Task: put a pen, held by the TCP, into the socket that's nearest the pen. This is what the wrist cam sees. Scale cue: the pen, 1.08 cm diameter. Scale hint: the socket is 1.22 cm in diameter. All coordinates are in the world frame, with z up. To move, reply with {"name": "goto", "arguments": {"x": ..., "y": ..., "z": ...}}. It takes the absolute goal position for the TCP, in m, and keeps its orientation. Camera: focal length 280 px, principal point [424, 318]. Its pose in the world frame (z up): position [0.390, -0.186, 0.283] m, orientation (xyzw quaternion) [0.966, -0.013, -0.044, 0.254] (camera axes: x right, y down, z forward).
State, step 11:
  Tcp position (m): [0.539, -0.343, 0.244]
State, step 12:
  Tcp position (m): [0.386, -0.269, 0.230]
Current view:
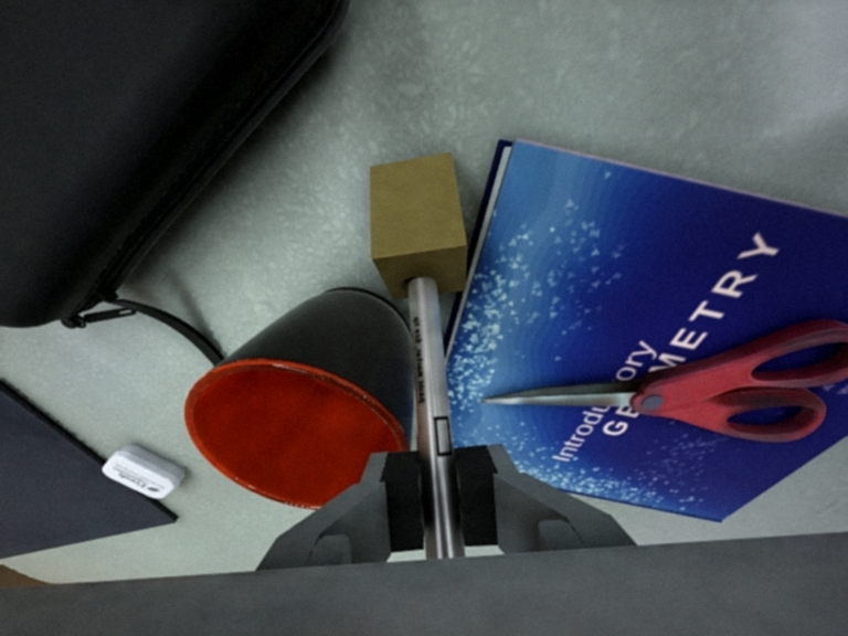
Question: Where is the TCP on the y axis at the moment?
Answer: -0.269
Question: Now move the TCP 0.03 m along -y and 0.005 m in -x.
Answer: {"name": "goto", "arguments": {"x": 0.381, "y": -0.299, "z": 0.230}}
